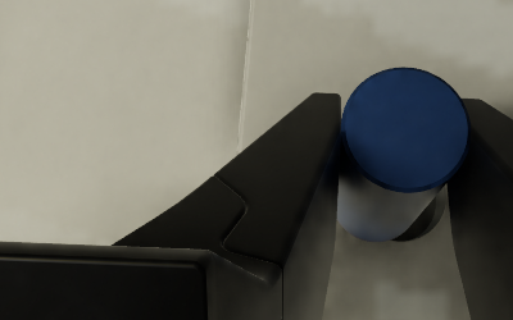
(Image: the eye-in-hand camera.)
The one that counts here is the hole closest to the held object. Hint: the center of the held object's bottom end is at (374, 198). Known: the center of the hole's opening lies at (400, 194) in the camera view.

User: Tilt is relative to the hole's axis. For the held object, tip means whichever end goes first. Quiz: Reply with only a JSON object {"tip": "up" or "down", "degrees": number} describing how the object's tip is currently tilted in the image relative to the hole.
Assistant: {"tip": "down", "degrees": 5}

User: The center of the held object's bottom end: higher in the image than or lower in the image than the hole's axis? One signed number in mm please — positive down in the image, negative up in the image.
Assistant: 0.8

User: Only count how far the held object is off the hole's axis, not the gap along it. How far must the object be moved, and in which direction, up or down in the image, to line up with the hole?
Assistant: 0.8 mm up

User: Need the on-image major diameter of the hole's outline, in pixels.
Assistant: 92

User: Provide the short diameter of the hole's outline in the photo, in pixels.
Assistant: 90

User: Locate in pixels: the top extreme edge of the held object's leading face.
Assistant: (374, 155)

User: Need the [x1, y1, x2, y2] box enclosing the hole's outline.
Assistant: [354, 149, 445, 240]

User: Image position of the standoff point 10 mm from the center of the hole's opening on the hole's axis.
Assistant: (405, 188)

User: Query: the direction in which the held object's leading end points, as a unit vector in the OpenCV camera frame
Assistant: [-0.02, 0.31, 0.95]

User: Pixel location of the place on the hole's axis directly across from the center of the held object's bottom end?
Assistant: (401, 193)

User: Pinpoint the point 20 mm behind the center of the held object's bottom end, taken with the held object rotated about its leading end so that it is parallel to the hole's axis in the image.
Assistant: (382, 186)

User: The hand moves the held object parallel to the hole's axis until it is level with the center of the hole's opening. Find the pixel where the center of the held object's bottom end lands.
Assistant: (374, 198)
